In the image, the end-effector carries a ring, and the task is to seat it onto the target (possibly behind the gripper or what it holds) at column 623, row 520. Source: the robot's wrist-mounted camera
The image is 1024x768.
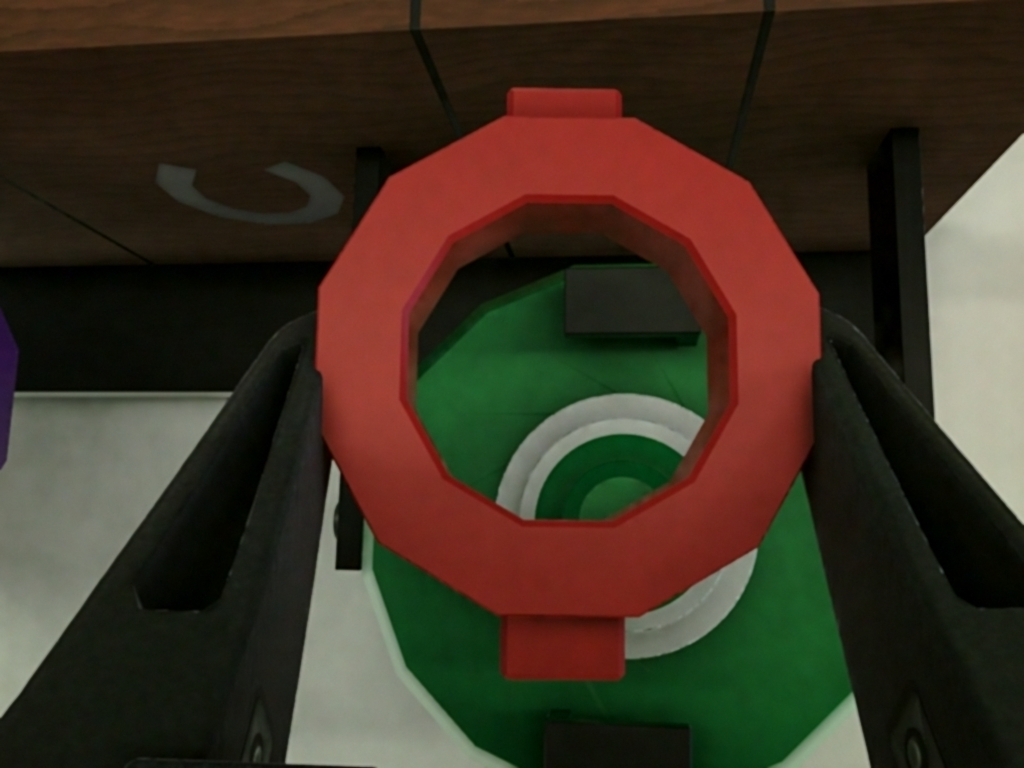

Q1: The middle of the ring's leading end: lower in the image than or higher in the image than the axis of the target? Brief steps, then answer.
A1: Leading end at (562, 374), target at (623, 520)
Gap along the axis ≈ 25.8 mm
Pushed straight on, it lands at (573, 401)
Its miss has a component of 119.2 px toward the top of the picture
Scale that way ≈ 6.15 px/mm
Offset = 119.2 / 6.15 = 19.4 mm
=> higher
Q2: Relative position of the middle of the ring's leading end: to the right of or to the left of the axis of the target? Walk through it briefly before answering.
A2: Leading end at (562, 374), target at (623, 520)
Gap along the axis ≈ 25.8 mm
Pushed straight on, it lands at (573, 401)
Its miss has a component of 47.4 px left
Scale that way ≈ 6.18 px/mm
Offset = 47.4 / 6.18 = 7.7 mm
=> left
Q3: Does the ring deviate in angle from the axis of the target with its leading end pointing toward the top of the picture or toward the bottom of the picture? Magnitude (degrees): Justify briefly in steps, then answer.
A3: Leading end at (562, 374)
10 mm back along its center line: (566, 362)
If it were straight, that would be at (555, 360)
The difference has a component of 1.9 px toward the bottom of the picture
At about 7.76 px/mm, that's 1.9 / 7.76 = 0.2 mm
Its back end leans asin(0.2 / 10) = 1° that way, so its leading end points toward the top of the picture
=> up, 1 deg
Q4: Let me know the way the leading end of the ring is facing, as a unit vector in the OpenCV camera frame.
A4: [-0.01, 0.14, 0.99]
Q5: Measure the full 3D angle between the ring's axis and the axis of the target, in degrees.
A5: 8 deg
